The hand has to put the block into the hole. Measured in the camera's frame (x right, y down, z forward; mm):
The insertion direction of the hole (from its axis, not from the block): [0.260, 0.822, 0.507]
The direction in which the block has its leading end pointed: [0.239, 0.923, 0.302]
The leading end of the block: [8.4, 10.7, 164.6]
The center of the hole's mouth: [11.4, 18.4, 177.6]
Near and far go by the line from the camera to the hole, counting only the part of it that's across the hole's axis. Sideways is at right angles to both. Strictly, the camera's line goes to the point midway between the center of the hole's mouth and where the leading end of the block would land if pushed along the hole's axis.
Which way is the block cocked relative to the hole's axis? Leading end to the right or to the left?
left
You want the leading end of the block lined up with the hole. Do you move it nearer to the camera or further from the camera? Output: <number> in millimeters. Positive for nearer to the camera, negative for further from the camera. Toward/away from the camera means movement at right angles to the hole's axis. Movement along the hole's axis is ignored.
-7
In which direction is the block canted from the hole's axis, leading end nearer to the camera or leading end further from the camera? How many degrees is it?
12.9° nearer
